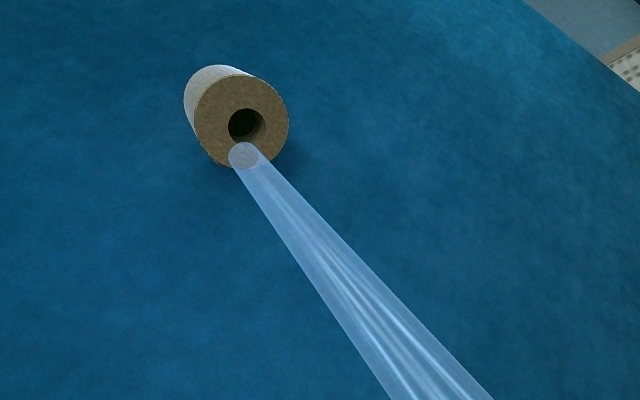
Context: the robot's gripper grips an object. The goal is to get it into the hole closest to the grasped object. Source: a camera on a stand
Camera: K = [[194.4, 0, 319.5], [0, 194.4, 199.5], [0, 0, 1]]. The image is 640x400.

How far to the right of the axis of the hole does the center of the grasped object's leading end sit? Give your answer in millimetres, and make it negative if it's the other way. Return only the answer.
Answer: -6.1

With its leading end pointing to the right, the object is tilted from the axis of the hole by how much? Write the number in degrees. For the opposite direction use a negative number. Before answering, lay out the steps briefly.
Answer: Leading end at (244, 156)
50 mm back along its center line: (326, 259)
If it were straight, that would be at (321, 256)
The difference has a component of 6.2 px to the right
At about 4.54 px/mm, that's 6.2 / 4.54 = 1.4 mm
Its tail end leans asin(1.4 / 50) = 2° that way, so its leading end points to the left
So: -2

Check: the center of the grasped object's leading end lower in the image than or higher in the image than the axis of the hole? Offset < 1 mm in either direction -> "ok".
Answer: Lower

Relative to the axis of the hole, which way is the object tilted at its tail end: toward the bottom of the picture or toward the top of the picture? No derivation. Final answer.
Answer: Down

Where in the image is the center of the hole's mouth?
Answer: (248, 128)

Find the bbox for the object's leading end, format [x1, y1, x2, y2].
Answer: [228, 142, 258, 169]

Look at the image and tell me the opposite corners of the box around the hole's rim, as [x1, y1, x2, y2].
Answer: [228, 108, 266, 146]

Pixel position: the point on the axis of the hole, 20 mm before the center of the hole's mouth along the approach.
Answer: (268, 148)

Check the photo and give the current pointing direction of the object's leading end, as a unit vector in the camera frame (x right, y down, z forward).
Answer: [-0.58, -0.57, 0.58]

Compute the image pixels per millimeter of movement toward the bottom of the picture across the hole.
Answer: 2.7

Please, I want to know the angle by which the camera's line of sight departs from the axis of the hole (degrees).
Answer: 24 degrees

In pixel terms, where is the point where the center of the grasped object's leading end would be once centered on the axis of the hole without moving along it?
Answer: (256, 136)

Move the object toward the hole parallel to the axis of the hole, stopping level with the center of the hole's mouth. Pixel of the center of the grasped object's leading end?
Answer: (236, 147)
